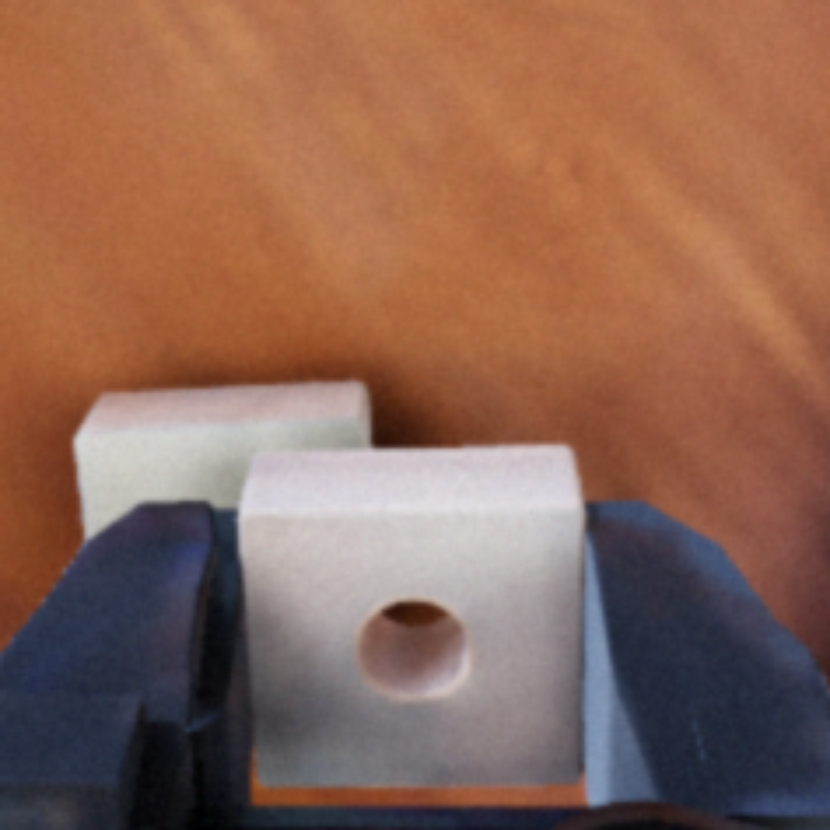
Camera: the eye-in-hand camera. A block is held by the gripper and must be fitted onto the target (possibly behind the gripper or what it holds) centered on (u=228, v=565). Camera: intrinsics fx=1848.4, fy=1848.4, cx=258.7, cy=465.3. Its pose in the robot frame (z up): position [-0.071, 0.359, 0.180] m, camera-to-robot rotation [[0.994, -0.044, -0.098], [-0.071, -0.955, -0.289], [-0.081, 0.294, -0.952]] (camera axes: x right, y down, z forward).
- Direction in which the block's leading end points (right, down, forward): [0.08, -0.39, 0.92]
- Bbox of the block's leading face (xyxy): [250, 442, 574, 713]
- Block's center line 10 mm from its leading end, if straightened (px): (415, 620)
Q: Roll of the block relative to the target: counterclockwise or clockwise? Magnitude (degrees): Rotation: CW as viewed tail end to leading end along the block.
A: Clockwise, 1.1°
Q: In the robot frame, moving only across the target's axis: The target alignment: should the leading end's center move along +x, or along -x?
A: -x
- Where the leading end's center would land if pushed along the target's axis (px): (415, 571)
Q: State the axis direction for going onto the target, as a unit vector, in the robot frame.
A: [0.00, 0.00, -1.00]
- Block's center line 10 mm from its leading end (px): (414, 630)
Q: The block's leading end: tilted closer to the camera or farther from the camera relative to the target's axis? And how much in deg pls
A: Closer, 5.7°
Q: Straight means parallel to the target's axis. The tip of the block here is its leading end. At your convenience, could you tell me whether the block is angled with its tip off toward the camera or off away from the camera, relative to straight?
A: Toward
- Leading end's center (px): (415, 583)
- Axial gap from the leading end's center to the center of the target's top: 3.4 mm
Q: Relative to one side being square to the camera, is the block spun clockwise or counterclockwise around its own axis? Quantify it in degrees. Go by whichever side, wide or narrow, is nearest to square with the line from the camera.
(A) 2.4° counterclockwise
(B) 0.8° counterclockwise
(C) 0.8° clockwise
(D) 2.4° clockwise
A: A
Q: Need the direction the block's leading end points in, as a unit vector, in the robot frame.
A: [0.01, 0.10, -1.00]
